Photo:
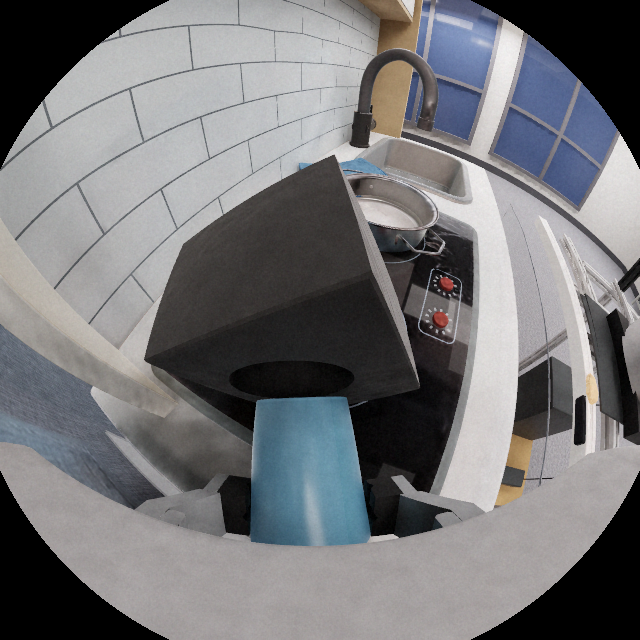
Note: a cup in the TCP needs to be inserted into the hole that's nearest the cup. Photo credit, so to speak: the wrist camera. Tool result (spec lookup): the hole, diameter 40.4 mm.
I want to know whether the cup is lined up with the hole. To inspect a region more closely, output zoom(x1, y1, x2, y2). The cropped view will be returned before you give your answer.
zoom(160, 300, 470, 610)
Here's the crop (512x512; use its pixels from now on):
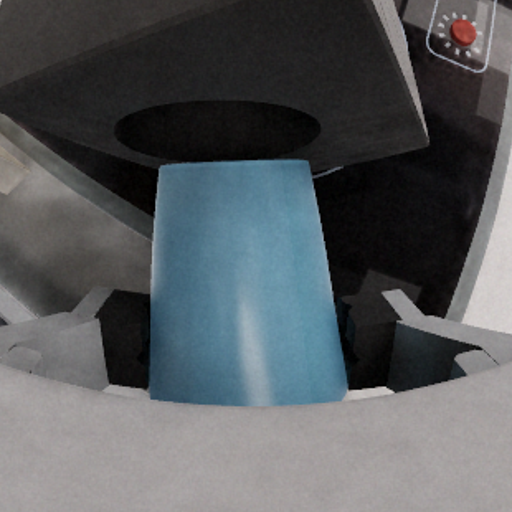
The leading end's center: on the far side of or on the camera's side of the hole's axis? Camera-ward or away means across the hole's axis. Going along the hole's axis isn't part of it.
Far side
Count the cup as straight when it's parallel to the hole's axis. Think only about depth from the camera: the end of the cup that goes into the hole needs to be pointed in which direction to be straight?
Away from the camera
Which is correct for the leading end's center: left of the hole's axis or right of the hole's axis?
Right
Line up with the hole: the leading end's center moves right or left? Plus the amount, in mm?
Left, 3 mm
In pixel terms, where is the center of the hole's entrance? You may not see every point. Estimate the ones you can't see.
(217, 139)
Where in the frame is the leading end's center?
(234, 165)
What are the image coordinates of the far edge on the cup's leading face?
(232, 169)
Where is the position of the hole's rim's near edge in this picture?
(213, 100)
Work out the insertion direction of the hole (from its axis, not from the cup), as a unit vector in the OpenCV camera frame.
[-0.07, -0.85, 0.53]
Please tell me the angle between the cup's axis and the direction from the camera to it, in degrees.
86.7 degrees
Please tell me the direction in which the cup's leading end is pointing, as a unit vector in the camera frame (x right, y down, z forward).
[-0.06, -0.93, 0.37]
